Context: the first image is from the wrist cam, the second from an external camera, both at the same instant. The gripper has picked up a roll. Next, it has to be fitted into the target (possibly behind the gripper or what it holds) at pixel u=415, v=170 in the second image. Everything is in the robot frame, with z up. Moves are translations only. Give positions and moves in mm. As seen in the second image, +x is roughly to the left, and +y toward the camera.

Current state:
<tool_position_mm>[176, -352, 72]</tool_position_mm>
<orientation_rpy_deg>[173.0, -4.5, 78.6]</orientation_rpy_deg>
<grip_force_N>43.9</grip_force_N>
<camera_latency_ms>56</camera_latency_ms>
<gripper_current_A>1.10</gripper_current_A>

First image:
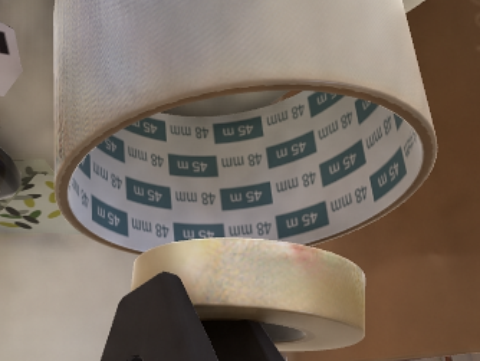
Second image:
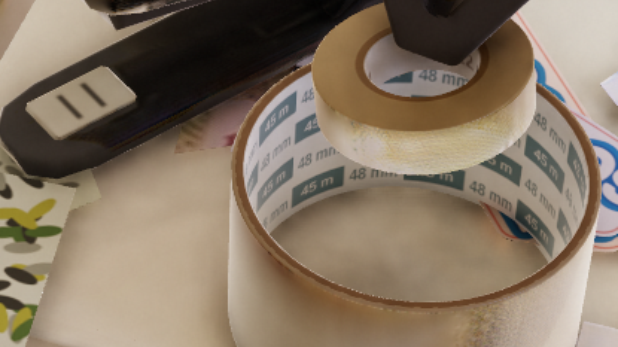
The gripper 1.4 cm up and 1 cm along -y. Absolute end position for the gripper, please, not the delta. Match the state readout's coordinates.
[176, -362, 86]
